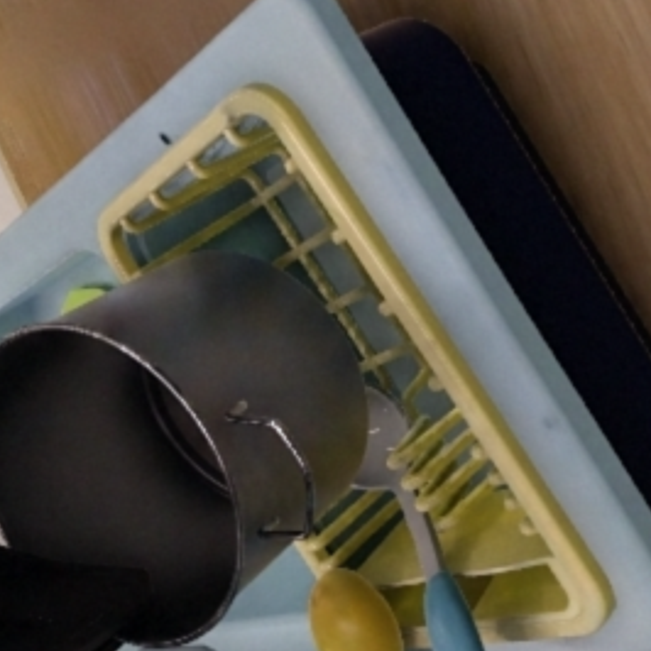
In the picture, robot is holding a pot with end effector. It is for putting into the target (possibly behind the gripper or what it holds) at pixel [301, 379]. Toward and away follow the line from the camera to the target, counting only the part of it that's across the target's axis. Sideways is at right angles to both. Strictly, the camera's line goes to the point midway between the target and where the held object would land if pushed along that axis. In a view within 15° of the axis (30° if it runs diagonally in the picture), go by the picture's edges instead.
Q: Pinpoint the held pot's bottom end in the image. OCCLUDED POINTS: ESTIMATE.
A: (247, 383)

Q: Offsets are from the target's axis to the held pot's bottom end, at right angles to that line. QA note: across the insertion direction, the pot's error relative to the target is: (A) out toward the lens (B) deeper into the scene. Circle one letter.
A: B

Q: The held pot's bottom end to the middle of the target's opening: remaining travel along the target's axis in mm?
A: 15 mm

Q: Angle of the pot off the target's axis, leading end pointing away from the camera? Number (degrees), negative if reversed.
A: 16

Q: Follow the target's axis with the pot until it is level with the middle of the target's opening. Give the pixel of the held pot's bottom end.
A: (280, 359)

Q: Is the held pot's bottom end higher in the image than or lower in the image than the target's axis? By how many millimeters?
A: Higher, 9 mm

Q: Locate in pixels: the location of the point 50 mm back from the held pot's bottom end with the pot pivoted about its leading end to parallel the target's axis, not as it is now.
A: (129, 473)

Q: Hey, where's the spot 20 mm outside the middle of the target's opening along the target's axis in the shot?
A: (258, 412)

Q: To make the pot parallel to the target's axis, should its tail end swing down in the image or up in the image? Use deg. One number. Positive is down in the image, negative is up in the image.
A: 1
